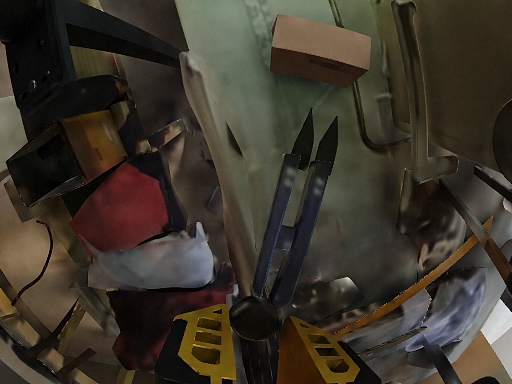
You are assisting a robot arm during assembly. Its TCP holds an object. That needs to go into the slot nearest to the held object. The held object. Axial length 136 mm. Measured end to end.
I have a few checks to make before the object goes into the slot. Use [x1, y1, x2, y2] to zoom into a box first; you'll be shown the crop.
[160, 0, 460, 300]
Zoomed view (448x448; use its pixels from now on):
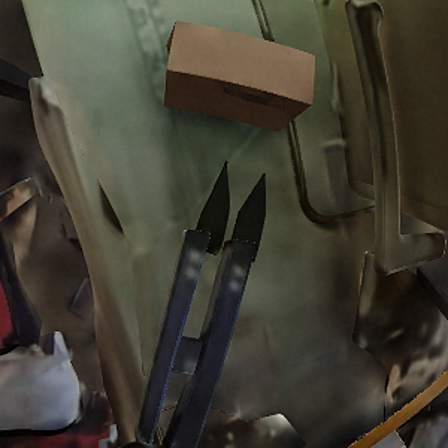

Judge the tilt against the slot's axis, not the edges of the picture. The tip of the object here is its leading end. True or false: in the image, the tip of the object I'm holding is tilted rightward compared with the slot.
True

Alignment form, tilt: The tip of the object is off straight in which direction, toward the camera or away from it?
The tip is off straight by 6.0° away from the camera.

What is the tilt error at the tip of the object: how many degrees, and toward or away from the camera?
6.0° away from the camera

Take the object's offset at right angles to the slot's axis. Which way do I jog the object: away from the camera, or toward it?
away

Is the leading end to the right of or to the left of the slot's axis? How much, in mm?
0 mm

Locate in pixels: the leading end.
(245, 166)

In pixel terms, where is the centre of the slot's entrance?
(256, 99)

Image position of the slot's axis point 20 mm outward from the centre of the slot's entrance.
(250, 145)

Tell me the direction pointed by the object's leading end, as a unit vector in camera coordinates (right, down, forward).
[0.26, -0.97, -0.05]

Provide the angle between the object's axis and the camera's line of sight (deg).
70.2

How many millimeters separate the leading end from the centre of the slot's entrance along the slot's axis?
30 mm

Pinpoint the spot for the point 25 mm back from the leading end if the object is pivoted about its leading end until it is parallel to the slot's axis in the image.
(234, 234)

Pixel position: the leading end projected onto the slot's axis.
(246, 171)

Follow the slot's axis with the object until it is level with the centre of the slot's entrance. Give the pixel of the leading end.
(256, 91)

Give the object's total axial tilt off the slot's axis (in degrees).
6.9
